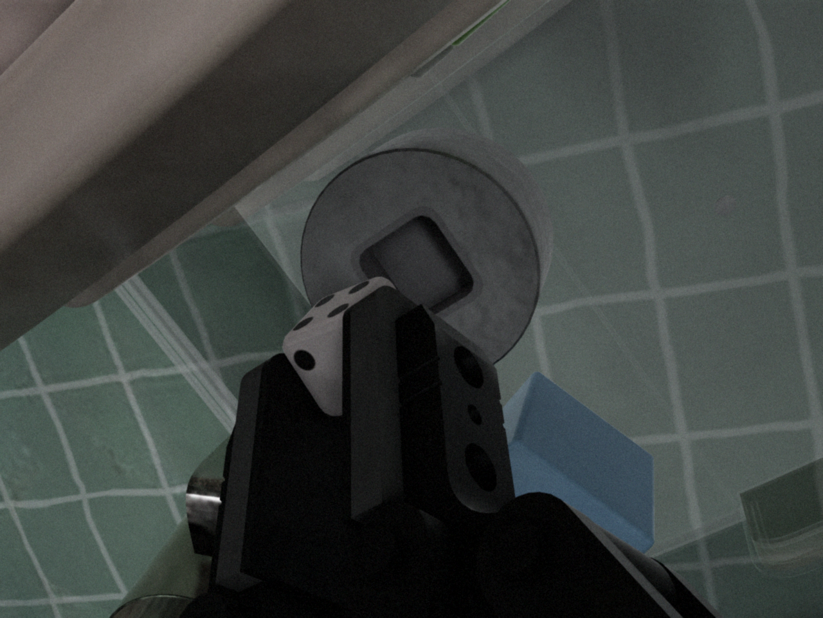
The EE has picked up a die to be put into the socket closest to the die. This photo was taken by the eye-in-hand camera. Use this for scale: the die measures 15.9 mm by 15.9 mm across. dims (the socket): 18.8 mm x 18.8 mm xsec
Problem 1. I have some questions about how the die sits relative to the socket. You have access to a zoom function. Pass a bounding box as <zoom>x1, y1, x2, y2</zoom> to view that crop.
<zoom>270, 160, 540, 430</zoom>
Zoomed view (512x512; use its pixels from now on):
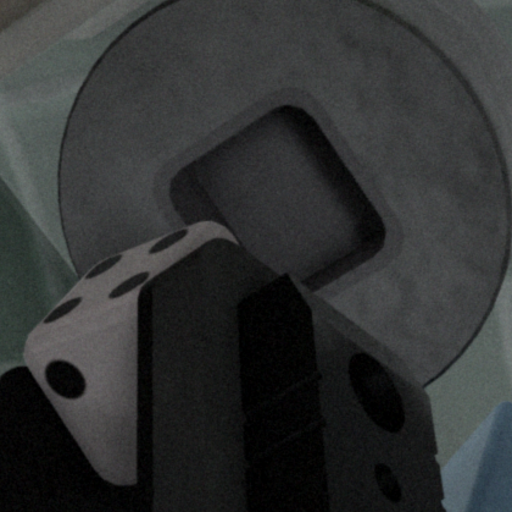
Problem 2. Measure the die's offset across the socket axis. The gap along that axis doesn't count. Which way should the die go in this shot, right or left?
It should go left.
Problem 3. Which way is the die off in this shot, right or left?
It's off to the right.
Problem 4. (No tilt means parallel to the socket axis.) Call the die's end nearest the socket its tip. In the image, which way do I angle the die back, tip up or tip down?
Tip down
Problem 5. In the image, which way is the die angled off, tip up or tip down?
Tip up
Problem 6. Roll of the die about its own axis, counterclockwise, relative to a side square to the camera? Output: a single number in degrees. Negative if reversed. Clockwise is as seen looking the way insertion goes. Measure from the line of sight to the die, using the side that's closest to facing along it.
-25
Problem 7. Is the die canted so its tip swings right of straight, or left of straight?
Right
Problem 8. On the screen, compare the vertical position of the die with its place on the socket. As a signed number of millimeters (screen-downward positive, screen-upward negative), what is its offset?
-2 mm
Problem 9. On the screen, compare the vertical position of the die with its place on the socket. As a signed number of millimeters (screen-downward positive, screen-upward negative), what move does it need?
+2 mm
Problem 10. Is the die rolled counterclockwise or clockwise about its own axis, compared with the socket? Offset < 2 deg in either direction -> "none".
Clockwise
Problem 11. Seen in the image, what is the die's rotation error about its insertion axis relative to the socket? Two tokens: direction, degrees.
clockwise 7
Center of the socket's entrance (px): (276, 213)
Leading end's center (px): (202, 306)
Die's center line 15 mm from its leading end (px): (127, 399)
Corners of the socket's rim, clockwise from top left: (157, 184), (296, 93), (397, 242), (256, 326)
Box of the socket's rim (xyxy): [157, 93, 397, 326]
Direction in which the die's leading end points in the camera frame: [0.38, -0.49, 0.79]
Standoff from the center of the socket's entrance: 3.1 cm
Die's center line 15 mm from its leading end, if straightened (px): (149, 373)
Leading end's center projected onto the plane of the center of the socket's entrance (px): (286, 200)
